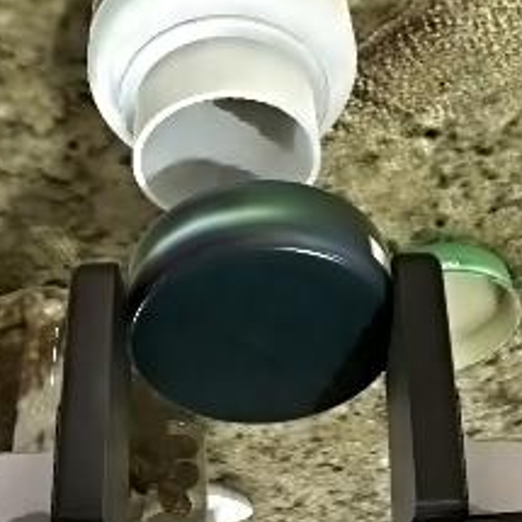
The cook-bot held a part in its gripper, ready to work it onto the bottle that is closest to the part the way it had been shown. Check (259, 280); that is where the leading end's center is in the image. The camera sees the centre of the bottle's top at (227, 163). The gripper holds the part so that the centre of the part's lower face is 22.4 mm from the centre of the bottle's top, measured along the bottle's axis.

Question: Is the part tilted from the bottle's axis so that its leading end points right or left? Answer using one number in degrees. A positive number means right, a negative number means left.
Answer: 0
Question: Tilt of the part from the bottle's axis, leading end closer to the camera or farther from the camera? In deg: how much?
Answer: Farther, 8°
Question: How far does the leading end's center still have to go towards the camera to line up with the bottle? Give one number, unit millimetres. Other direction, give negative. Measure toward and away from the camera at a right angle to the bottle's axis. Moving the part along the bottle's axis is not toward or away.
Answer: 3
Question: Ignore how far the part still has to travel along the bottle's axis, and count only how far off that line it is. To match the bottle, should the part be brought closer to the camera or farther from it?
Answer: Closer
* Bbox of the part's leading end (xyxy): [128, 177, 390, 364]
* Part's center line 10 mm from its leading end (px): (263, 328)
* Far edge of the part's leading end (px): (263, 364)
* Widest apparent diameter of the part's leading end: 262 px
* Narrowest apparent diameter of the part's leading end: 186 px
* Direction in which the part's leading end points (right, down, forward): [-0.01, -0.61, 0.79]
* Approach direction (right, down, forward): [-0.03, -0.71, 0.70]
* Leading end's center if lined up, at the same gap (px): (232, 269)
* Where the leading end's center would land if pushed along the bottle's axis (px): (251, 175)
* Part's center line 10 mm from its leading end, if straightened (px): (263, 334)
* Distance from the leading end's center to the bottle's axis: 5 mm
